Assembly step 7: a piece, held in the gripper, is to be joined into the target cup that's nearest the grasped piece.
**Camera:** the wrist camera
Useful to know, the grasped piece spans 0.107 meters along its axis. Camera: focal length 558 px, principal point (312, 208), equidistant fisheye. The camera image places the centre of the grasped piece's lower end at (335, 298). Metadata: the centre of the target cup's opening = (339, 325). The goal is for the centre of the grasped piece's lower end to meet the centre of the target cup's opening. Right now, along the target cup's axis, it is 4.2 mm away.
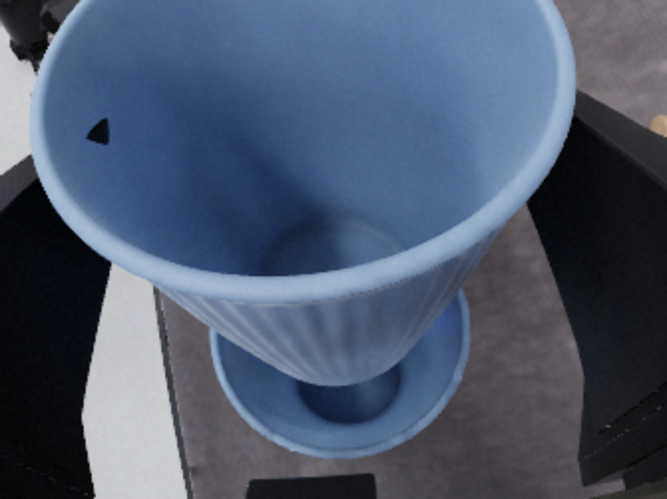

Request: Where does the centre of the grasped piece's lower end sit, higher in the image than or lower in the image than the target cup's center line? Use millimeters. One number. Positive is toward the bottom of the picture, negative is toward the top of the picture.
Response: -7.6
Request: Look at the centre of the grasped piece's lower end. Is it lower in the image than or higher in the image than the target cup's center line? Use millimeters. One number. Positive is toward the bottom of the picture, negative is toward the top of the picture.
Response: -7.6
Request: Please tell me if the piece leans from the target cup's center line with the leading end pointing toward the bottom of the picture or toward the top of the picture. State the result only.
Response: down
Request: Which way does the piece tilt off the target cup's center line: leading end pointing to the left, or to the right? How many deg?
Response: 0 deg
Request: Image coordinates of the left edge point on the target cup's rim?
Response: (217, 326)
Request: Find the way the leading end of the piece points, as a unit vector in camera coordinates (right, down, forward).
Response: [0.10, 0.50, 0.86]
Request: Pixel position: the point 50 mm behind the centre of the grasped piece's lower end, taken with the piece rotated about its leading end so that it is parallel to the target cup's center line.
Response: (324, 238)
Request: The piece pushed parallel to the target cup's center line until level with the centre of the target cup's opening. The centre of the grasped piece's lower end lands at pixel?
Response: (336, 302)
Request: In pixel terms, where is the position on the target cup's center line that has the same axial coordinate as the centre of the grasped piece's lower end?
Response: (338, 322)
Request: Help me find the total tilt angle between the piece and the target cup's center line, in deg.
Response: 6 deg
